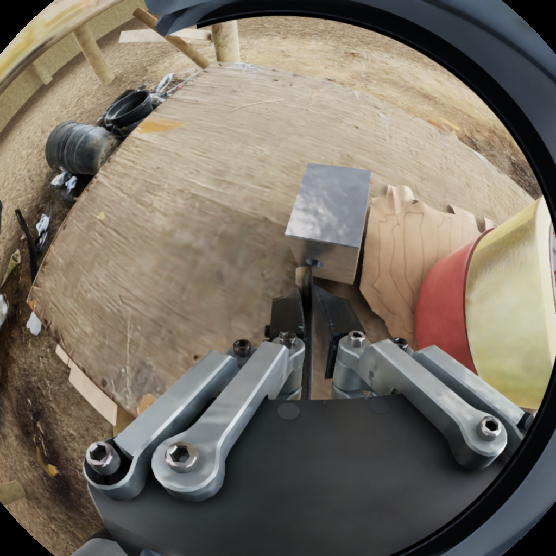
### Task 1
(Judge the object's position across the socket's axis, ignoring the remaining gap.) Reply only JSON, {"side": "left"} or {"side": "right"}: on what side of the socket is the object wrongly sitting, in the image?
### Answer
{"side": "left"}

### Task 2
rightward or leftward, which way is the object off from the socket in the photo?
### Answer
leftward

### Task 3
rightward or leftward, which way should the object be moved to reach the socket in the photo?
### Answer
rightward

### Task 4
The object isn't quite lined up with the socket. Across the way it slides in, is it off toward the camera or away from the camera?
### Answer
away

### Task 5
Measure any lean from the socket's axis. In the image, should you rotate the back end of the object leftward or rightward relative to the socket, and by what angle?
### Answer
Leftward, 15°
